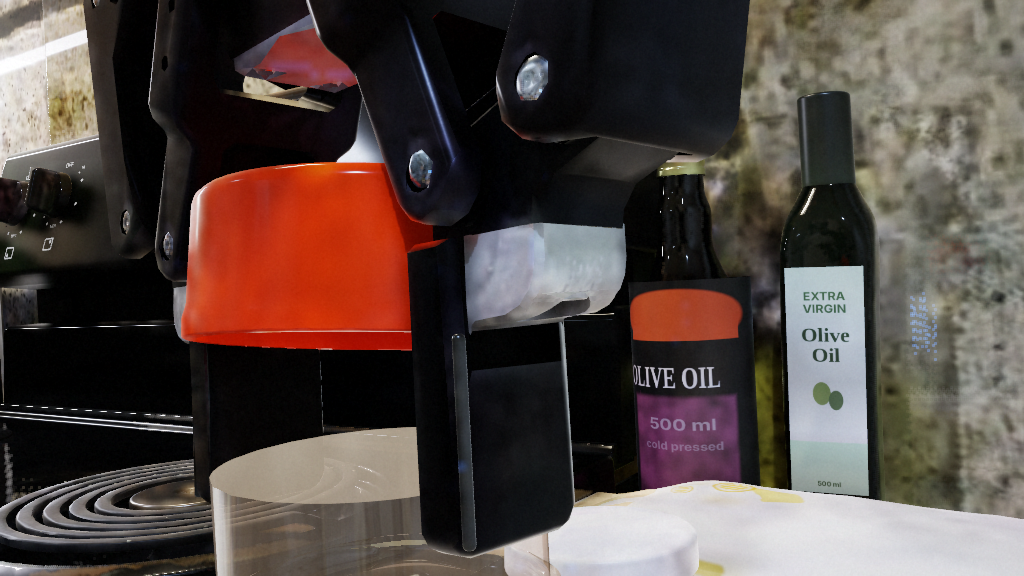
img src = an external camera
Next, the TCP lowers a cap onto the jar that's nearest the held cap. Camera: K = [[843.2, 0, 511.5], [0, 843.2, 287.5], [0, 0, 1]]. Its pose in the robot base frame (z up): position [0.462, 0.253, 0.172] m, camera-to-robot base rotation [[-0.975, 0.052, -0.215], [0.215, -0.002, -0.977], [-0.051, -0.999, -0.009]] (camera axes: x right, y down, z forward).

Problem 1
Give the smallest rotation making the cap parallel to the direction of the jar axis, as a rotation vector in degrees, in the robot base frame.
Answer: [-6, 4, 0]
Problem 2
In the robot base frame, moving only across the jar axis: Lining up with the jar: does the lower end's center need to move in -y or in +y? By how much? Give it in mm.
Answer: -y, 1 mm
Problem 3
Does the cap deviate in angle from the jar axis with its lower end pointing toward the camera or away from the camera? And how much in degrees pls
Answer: toward, 7°
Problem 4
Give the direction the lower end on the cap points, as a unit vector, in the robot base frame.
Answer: [0.07, 0.11, -0.99]
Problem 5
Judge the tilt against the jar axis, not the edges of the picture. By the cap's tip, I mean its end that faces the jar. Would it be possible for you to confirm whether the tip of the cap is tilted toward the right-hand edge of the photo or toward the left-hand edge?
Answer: It is tilted toward the left-hand edge.
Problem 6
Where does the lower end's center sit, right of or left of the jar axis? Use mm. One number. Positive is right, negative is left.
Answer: 0
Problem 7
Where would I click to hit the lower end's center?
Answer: [377, 343]
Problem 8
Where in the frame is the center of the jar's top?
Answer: [380, 456]
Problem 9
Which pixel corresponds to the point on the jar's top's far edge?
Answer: [379, 428]
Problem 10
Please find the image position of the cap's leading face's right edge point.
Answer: [557, 344]
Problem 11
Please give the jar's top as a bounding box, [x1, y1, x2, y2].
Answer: [212, 426, 543, 499]
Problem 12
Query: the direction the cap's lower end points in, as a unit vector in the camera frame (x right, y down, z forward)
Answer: [0.00, 0.99, -0.11]
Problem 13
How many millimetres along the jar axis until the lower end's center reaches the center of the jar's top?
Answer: 18 mm
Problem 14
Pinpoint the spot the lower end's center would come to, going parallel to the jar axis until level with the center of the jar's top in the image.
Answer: [383, 456]
